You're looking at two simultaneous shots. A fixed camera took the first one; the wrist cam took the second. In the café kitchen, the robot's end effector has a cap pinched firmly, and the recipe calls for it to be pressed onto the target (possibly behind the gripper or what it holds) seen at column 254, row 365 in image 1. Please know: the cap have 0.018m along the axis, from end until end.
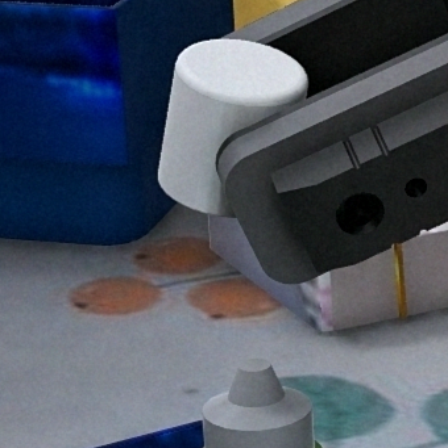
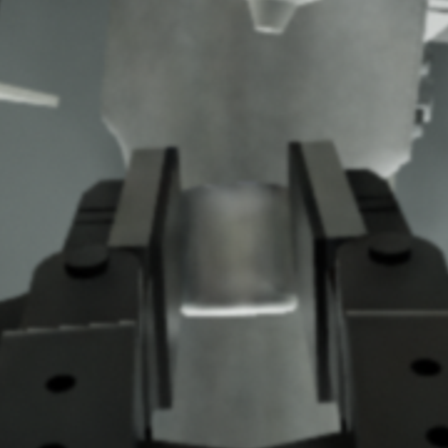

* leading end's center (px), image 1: (222, 186)
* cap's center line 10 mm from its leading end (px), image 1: (233, 121)
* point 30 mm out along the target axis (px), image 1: (241, 161)
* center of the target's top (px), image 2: (269, 30)
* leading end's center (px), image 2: (234, 191)
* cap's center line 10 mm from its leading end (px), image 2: (236, 256)
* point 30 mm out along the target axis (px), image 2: (244, 220)
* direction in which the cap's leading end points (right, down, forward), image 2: [-0.04, -0.94, 0.33]
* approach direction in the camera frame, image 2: [0.14, -0.98, 0.16]
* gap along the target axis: 26.0 mm
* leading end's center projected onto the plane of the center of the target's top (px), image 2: (255, 30)
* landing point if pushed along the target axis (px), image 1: (234, 361)
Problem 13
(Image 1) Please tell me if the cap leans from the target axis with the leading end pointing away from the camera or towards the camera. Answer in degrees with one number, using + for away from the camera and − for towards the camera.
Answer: 8
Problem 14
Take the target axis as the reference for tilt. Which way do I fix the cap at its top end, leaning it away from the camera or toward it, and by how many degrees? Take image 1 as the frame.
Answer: Away from the camera, 8°
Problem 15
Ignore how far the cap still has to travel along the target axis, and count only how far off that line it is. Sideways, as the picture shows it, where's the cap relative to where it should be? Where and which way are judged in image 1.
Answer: Too far left
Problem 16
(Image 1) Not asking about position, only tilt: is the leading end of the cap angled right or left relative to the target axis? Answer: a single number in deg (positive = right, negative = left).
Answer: -12
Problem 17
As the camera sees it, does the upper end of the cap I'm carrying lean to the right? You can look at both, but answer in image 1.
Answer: Yes
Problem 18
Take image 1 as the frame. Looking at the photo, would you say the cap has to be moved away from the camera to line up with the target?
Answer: No
